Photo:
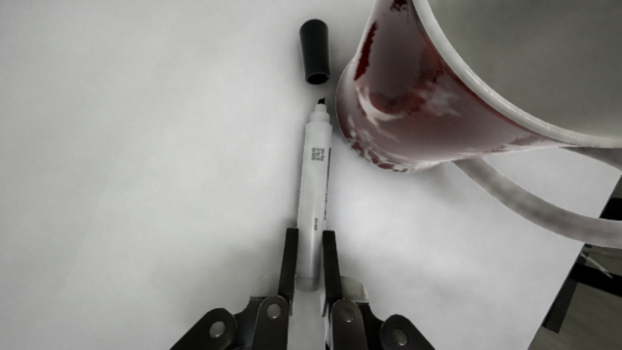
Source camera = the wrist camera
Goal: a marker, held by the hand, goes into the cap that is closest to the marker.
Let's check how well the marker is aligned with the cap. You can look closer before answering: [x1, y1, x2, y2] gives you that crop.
[260, 50, 360, 150]
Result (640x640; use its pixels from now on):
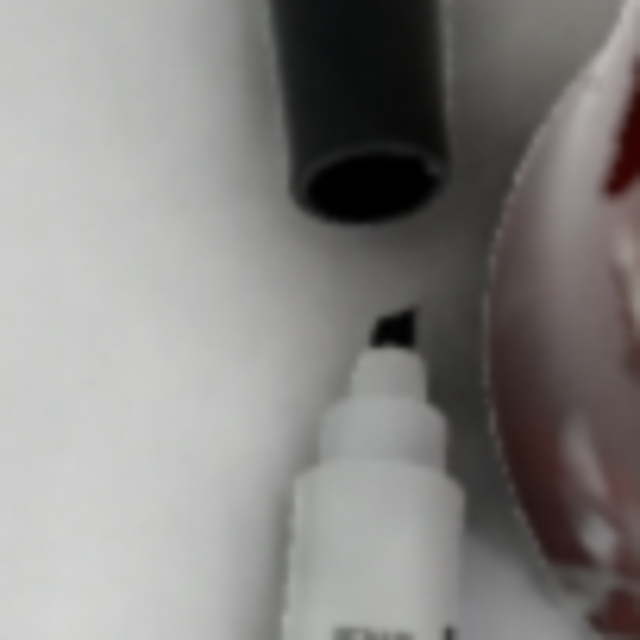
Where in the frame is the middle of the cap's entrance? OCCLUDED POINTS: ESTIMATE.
(370, 186)
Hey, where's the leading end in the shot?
(400, 310)
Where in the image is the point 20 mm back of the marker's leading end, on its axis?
(385, 497)
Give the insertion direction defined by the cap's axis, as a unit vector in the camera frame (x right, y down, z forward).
[-0.07, -1.00, 0.04]
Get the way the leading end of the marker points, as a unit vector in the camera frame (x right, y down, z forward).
[0.08, -0.99, 0.13]
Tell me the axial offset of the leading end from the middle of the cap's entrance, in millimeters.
12.3
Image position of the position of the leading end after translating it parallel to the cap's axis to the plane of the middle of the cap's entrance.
(390, 193)
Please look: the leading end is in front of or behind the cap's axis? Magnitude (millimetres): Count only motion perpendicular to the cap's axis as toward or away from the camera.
1.7 mm behind
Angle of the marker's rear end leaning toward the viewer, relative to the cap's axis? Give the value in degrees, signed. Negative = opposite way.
+6
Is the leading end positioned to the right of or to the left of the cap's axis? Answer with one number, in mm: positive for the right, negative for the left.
+2.0
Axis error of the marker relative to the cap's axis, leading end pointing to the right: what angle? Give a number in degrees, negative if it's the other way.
+8
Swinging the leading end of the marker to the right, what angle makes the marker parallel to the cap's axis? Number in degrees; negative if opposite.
-8
